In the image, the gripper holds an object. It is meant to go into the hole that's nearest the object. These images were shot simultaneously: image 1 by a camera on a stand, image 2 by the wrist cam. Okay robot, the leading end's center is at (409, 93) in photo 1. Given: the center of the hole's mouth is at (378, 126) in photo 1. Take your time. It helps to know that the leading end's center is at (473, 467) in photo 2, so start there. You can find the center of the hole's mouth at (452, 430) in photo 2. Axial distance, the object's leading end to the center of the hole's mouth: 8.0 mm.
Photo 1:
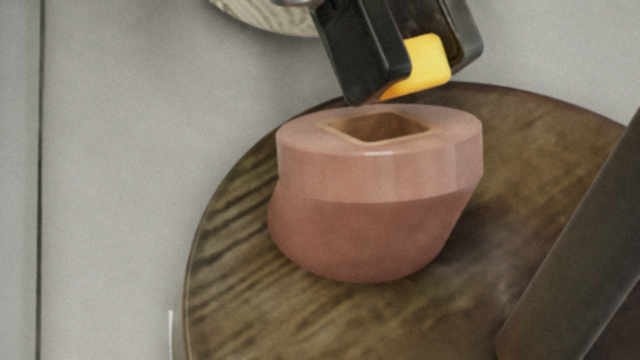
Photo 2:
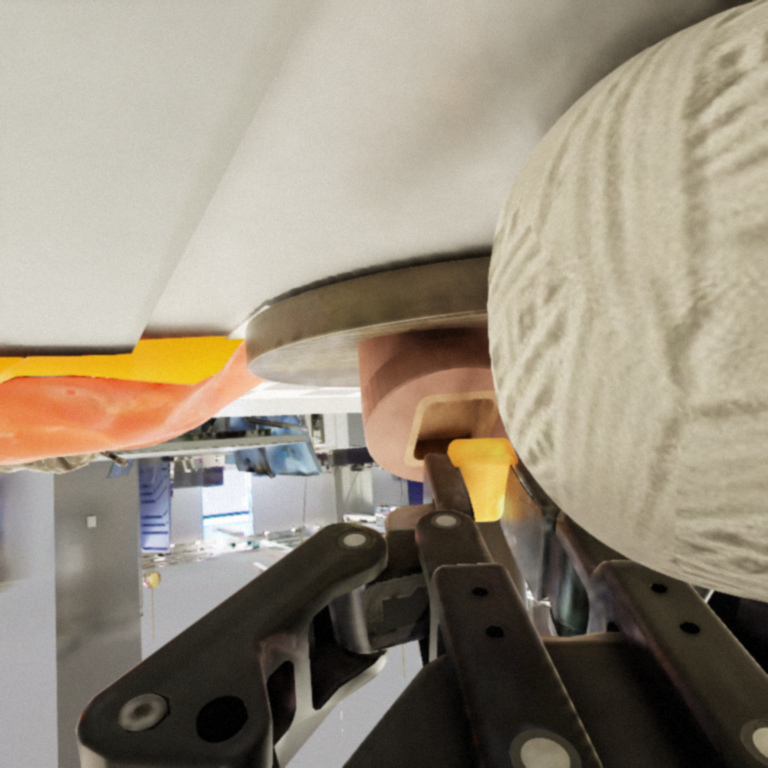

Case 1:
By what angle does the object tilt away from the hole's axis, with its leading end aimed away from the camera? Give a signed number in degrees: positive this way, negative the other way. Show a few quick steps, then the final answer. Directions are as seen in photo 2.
If it were straight, the object would be seen about 54° from end-on
It's seen about 38° from end-on
Its tail end leans 54 - 38 = 16° towards the camera, so its leading end points away from the camera
So: 16

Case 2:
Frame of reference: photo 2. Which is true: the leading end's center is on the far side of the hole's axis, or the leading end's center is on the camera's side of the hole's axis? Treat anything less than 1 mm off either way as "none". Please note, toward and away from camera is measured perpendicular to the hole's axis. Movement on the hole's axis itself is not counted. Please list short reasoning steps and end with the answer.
Photo 2: leading end at (473, 467), hole at (452, 430)
Photo 1: leading end at (409, 93), hole at (378, 126)
Let g be the gap along the axis, d the offset away from photo 2's camera, and s the offset to the right in photo 2
s ≈ 2.8 mm
In photo 2 it looks 10.9 mm out along the axis: 0.77 g + 0.64 d - 0.01 s = 10.9
In photo 1 it looks 7.2 mm out along the axis: 0.97 g - 0.16 d + 0.17 s = 7.2
Solving: g = 8.1 mm, d = 7.3 mm
So: Far side
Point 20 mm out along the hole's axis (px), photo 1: (374, 41)
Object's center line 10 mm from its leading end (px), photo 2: (479, 490)
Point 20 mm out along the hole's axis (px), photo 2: (468, 490)
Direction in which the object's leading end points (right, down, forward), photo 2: [-0.04, -0.48, 0.88]
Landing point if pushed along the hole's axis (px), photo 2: (466, 444)
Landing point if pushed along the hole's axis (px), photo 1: (410, 128)
